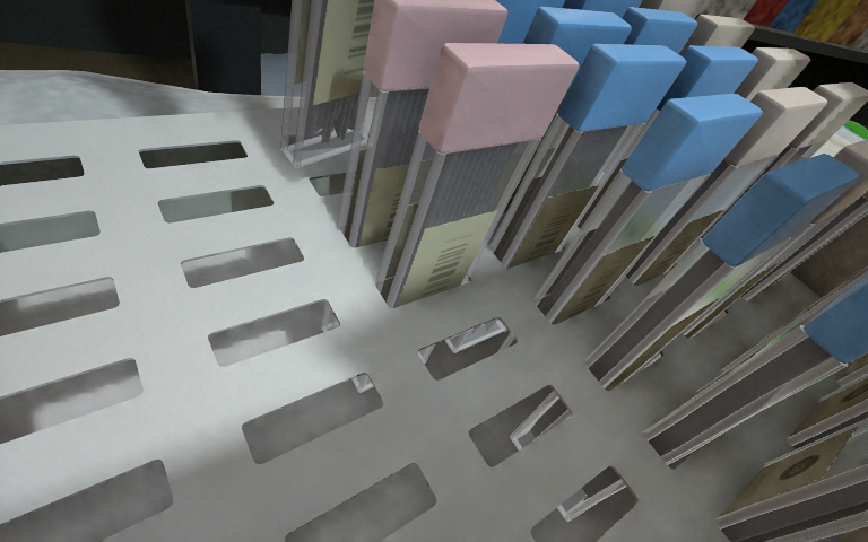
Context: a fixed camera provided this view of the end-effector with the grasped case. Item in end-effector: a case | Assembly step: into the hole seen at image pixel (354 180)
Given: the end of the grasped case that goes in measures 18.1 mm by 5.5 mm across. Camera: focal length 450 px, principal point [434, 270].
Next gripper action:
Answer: Swing the case's rear end 3° left and 10° farther from the camera, pivoting on its bottom. Twist it 12° clockwise, as seen from its rear end. Shift the case 5.9 mm right and 0.9 mm closer to the camera. Then guide it straight in.
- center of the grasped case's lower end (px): [328, 147]
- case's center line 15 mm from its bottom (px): [341, 82]
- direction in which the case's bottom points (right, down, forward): [-0.33, 0.50, 0.80]
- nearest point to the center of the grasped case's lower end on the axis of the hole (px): [359, 156]
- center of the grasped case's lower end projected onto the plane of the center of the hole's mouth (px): [325, 172]
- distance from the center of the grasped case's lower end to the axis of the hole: 6.0 mm
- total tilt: 10°
